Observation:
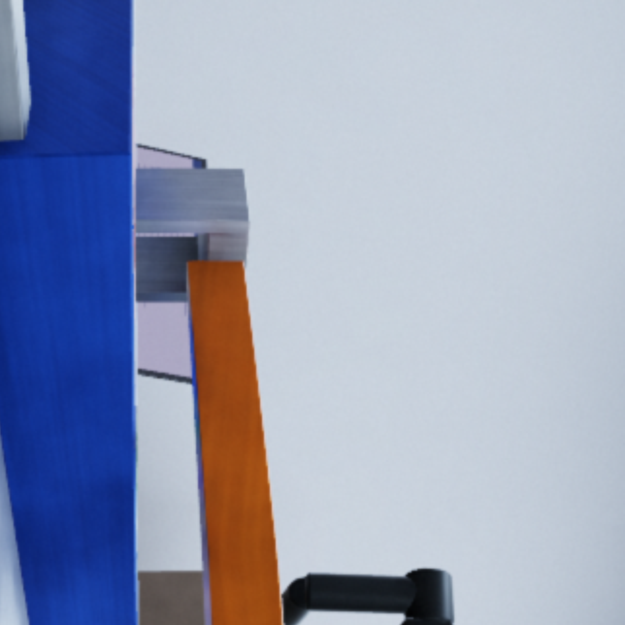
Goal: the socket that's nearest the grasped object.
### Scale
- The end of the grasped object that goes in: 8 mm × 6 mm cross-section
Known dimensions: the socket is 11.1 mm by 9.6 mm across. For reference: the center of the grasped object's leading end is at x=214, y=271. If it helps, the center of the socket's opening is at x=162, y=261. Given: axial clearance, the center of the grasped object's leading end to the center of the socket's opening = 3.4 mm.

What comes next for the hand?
Swing the grasped object's rear end 8.1° to the near side, pivoting on its leading end. Shift the grasped object 7.3 mm left. Then guide it straight in.
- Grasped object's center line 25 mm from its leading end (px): x=225, y=406
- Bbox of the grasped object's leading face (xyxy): [186, 258, 244, 283]
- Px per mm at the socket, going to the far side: 5.3
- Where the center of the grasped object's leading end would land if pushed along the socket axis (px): x=213, y=256
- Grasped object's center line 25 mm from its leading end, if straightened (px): x=222, y=389
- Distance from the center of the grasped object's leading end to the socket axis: 7.3 mm
